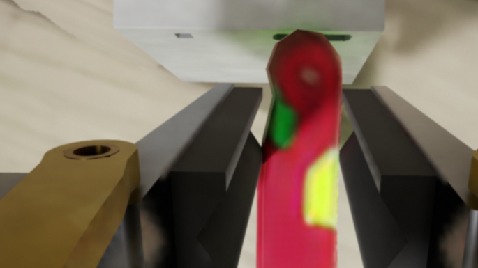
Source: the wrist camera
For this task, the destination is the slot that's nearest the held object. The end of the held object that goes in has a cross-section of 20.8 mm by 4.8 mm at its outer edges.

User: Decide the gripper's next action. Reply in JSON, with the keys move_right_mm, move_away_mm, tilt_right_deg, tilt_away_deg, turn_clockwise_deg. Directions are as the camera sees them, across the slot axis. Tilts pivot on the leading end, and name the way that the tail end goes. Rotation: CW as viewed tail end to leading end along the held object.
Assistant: {"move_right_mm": 1.6, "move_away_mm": 10.0, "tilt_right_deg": 1, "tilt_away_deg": -13, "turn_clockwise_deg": -13}
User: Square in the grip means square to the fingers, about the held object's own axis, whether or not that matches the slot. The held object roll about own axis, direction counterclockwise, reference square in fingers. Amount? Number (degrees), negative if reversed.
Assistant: -13
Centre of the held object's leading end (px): (306, 30)
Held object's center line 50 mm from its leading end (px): (300, 211)
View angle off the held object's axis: 86°
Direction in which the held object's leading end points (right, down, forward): [0.03, -0.98, -0.21]
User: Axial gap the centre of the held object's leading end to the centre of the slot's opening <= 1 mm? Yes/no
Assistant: Yes
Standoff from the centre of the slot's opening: 1 mm
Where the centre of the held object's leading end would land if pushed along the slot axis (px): (306, 26)
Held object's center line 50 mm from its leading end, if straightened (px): (303, 219)
